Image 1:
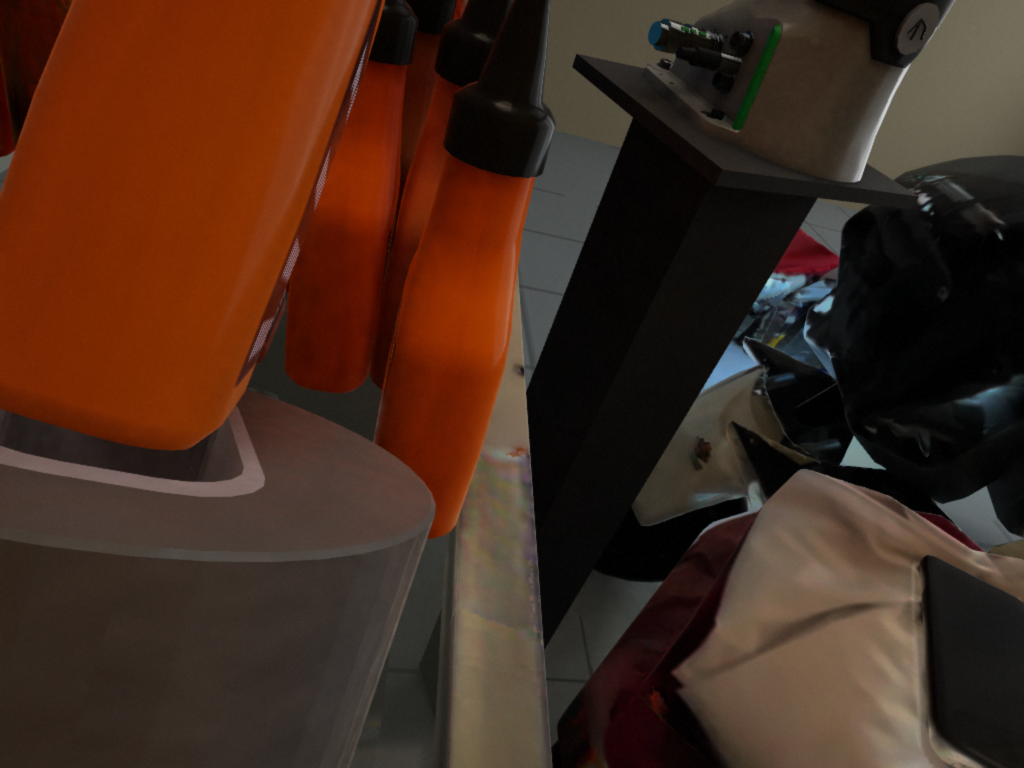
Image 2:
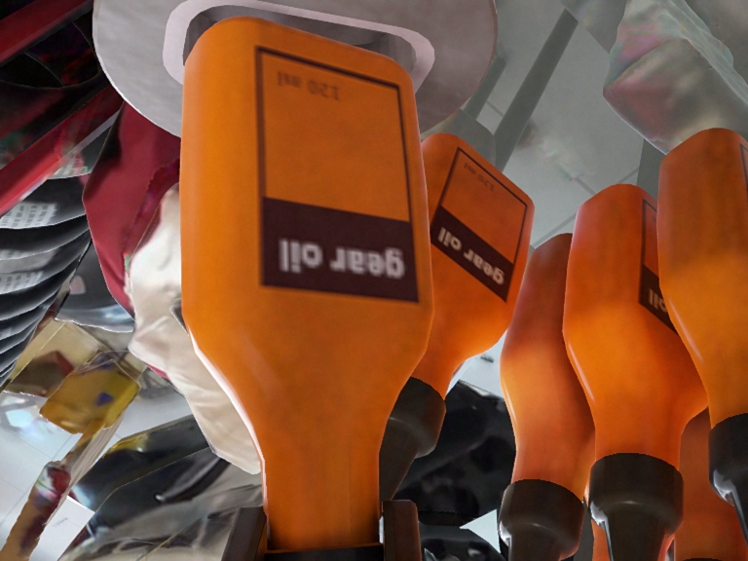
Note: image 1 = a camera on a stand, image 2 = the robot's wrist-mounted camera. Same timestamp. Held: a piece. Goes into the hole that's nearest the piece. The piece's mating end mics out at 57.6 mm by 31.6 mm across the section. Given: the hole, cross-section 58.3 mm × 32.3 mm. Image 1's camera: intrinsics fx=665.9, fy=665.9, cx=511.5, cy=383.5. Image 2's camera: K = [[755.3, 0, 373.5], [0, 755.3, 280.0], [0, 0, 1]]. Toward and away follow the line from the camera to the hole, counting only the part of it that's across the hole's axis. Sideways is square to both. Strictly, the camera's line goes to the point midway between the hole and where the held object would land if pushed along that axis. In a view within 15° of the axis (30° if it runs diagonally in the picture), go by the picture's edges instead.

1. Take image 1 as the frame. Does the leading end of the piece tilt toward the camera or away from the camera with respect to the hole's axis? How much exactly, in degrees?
toward, 1°

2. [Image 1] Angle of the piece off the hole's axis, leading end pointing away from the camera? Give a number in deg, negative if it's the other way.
-1

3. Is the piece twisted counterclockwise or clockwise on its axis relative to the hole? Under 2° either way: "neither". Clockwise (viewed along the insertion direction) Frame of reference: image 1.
clockwise

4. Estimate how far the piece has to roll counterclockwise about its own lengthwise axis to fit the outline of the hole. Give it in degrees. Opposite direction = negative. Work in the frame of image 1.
11

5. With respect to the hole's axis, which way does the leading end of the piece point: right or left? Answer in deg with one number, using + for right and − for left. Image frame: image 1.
-3

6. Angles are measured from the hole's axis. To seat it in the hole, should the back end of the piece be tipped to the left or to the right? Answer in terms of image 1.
left

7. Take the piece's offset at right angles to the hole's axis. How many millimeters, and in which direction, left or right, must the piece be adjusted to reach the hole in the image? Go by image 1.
0.7 mm, right

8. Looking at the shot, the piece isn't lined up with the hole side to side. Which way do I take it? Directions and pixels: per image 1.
Right
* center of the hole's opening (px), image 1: (123, 409)
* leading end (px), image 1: (122, 397)
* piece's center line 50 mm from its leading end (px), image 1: (237, 89)
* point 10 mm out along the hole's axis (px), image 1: (143, 348)
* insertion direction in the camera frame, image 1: [-0.32, 0.94, 0.05]
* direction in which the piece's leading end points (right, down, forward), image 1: [-0.35, 0.94, 0.01]
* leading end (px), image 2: (301, 66)
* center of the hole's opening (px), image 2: (301, 62)
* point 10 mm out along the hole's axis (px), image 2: (302, 94)
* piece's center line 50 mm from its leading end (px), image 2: (310, 249)
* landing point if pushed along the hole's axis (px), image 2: (301, 60)
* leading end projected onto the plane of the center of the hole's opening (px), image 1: (118, 408)

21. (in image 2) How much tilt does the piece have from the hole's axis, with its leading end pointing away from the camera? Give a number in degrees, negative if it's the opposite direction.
-3

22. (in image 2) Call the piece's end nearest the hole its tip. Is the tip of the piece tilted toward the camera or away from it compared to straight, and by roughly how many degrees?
Toward the camera, 3°
